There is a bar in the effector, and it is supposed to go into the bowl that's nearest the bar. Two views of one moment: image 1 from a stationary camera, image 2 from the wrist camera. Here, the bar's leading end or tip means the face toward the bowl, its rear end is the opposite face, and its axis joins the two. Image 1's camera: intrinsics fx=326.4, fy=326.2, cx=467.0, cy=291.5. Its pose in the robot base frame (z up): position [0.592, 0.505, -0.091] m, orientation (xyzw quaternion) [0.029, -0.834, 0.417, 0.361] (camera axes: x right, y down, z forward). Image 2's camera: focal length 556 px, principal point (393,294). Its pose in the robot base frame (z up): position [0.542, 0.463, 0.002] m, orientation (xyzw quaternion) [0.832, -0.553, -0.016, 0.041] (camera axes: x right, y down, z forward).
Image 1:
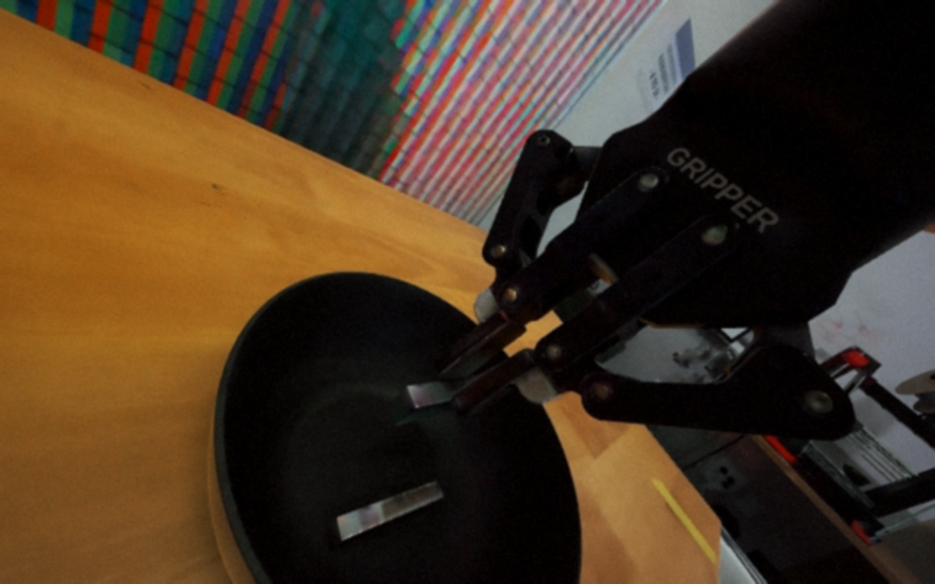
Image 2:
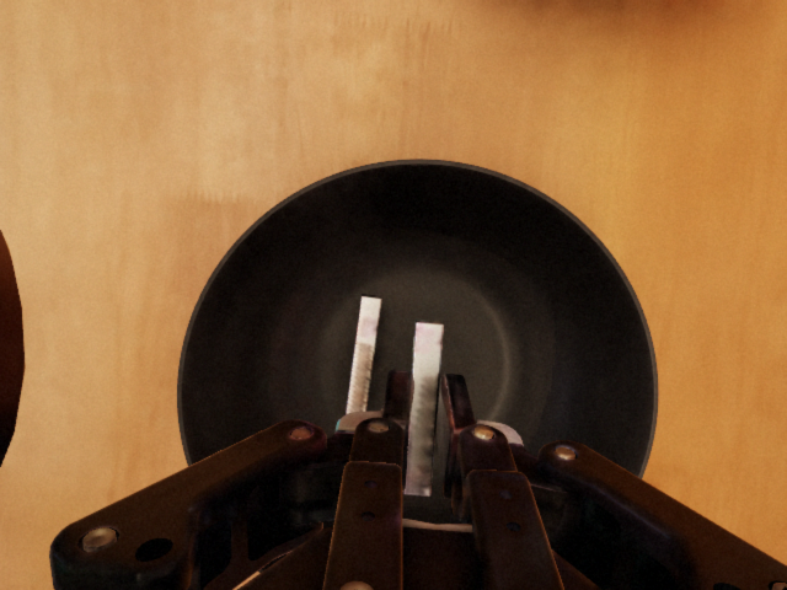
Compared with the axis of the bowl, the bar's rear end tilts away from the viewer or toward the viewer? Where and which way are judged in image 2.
toward
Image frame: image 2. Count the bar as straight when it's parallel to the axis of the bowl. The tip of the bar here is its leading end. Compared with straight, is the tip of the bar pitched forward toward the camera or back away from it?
The tip is pitched back away from the camera.
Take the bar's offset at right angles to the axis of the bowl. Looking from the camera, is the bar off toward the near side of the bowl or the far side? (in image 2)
Near side
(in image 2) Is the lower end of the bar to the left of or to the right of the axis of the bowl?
right
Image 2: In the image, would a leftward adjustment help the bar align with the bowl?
Yes
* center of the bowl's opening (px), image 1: (444,405)
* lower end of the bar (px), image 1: (444,401)
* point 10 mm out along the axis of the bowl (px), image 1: (457,393)
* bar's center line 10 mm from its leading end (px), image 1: (458,390)
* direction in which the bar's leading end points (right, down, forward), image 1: [-0.60, 0.66, 0.46]
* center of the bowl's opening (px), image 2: (419,403)
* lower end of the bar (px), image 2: (422,401)
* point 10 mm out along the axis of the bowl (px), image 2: (421,411)
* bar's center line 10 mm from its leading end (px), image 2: (423,407)
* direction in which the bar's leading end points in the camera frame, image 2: [0.01, -0.02, 1.00]
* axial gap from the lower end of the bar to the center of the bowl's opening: 3 mm
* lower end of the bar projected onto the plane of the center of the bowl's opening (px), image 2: (421,399)
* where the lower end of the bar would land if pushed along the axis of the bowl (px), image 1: (441,404)
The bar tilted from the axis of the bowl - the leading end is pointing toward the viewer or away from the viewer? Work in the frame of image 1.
away
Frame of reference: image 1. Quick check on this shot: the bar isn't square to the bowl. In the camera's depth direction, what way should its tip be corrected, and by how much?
Toward the camera, 4°
